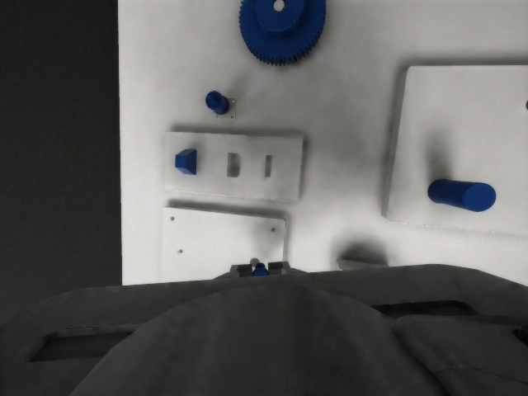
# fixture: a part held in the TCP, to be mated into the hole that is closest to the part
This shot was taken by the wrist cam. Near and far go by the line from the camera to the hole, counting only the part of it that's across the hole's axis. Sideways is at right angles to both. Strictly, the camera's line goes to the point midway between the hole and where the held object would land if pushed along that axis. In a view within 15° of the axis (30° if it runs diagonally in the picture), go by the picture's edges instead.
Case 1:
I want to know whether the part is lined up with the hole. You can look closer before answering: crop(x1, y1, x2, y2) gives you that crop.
crop(220, 210, 320, 310)
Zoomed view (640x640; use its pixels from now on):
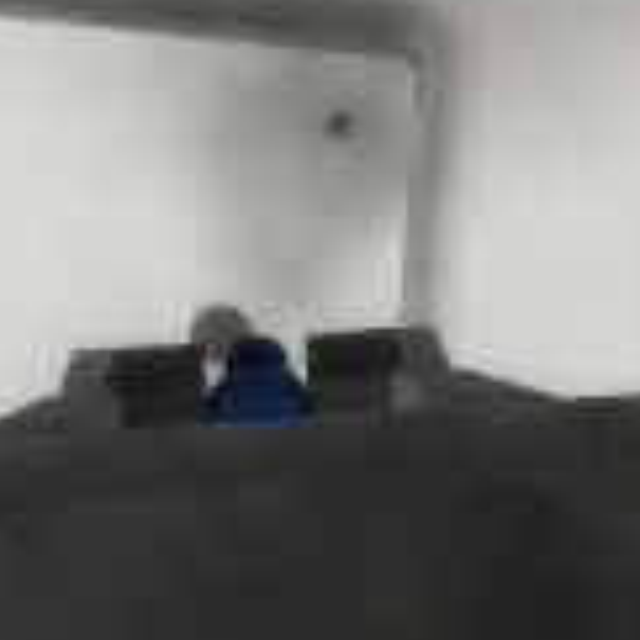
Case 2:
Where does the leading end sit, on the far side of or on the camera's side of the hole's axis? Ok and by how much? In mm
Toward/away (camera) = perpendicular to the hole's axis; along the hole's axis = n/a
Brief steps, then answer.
Leading end at [256, 365], hole at [220, 334]
Gap along the axis ≈ 9.1 mm
Pushed straight in, it lands at [270, 336]
Its miss has a component of 22.8 px towards the camera
Scale that way ≈ 7.1 px/mm
Offset = 22.8 / 7.1 = 3.2 mm
Final answer: 3.2 mm to the camera's side
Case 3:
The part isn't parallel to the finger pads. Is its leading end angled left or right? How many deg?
0 degrees
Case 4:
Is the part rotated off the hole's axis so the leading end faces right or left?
Left
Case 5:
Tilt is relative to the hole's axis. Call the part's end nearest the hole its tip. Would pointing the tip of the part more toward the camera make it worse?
No
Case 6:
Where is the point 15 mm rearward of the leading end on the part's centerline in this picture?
[258, 402]
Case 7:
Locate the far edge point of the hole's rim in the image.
[207, 360]
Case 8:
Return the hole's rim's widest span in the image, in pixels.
63
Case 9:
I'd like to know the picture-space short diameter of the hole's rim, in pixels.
57
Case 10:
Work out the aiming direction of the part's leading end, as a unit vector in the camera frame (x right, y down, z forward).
[-0.03, 0.01, 1.00]
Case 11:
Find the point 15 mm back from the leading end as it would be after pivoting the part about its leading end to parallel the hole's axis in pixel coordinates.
[230, 418]
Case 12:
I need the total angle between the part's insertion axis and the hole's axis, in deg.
14
